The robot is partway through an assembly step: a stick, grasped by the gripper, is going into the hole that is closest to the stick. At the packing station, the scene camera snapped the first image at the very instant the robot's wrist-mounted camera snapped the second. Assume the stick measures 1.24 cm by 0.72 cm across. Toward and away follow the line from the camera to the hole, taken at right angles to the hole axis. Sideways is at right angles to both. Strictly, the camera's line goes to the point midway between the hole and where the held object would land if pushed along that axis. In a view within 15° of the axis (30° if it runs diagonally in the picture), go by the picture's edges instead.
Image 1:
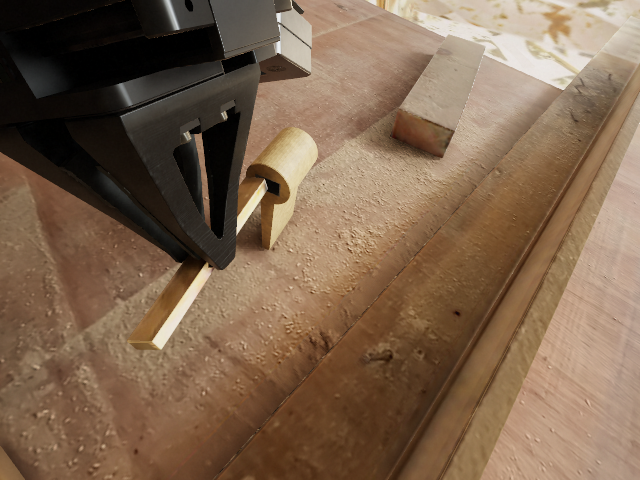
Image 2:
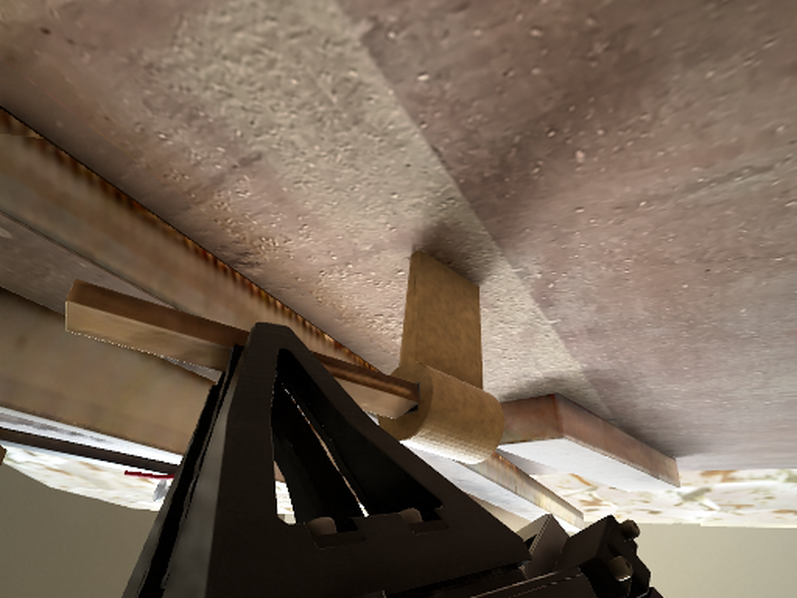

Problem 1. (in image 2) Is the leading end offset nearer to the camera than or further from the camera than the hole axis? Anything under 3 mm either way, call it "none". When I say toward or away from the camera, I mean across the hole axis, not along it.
Nearer
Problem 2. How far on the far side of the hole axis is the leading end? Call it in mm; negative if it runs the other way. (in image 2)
-5
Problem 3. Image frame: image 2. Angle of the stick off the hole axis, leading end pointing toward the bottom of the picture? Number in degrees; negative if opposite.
-3
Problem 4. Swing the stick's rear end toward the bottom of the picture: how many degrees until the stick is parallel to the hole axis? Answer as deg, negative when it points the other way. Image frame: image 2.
-3
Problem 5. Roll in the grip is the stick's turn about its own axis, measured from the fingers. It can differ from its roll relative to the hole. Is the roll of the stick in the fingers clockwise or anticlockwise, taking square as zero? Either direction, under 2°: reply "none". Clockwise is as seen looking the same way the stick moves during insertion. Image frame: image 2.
Clockwise
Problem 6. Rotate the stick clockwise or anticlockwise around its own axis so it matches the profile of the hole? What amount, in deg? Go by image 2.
19° clockwise
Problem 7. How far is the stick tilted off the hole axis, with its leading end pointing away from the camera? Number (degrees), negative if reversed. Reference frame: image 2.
-4
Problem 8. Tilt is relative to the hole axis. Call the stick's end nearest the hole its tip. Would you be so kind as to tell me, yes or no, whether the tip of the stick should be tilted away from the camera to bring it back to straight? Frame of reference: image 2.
Yes
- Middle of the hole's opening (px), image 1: (267,185)
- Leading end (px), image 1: (257,182)
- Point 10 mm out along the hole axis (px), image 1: (258,196)
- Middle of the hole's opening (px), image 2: (403,400)
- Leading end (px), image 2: (407,402)
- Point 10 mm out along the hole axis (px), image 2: (382,392)
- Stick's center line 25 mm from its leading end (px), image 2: (344,383)
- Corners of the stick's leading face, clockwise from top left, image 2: (394,401), (416,383), (420,402), (397,420)
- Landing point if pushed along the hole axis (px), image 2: (413,404)
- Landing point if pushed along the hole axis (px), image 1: (259,179)
